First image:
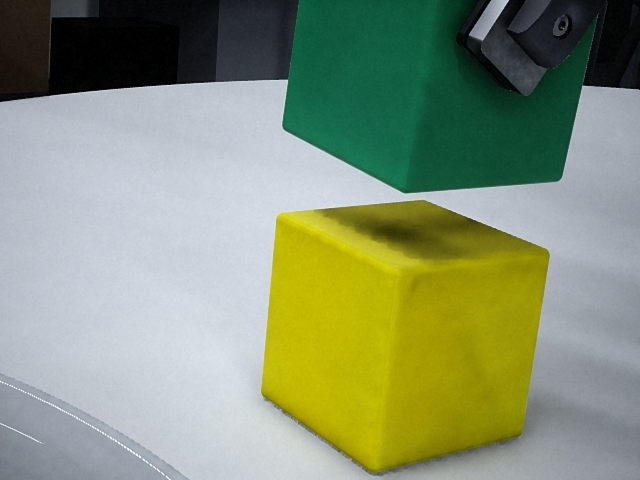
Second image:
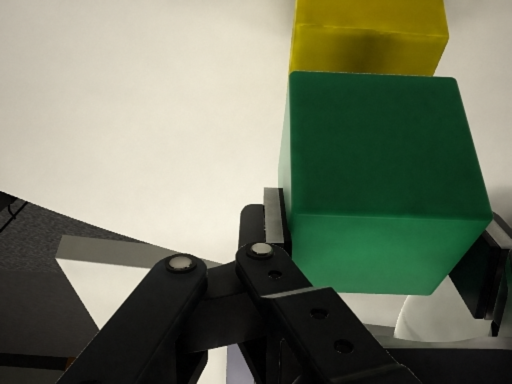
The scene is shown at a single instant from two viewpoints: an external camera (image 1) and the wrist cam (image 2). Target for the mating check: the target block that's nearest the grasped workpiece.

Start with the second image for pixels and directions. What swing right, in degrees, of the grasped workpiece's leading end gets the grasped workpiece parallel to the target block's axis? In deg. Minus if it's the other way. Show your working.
Leading end at (357, 126)
30 mm back along its center line: (365, 202)
If it were straight, that would be at (358, 201)
The difference has a component of 7.5 px right
At about 3.38 px/mm, that's 7.5 / 3.38 = 2.2 mm
Its back end leans asin(2.2 / 30) = 4° that way, so its leading end points left
Answer: 4
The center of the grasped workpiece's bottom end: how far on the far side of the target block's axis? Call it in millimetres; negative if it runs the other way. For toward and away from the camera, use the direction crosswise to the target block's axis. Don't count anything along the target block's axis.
0.1
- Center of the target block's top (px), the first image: (411, 229)
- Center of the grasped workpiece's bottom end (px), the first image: (419, 156)
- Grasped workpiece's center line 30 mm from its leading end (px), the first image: (440, 34)
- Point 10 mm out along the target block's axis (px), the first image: (416, 190)
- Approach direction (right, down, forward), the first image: [-0.10, 0.96, 0.28]
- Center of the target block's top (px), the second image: (357, 86)
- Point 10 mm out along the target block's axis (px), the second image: (358, 107)
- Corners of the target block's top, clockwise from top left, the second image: (295, 23), (451, 37), (408, 137), (283, 125)
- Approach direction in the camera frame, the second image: [0.10, -0.83, 0.55]
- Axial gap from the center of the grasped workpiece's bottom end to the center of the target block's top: 18.3 mm
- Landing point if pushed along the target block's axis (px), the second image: (356, 86)
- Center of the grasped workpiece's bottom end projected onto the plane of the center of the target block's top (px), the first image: (410, 229)
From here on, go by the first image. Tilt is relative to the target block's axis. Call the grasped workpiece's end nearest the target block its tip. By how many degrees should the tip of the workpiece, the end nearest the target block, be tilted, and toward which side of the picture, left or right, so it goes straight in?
3° to the right
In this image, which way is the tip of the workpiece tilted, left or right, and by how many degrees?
Left, 3 degrees
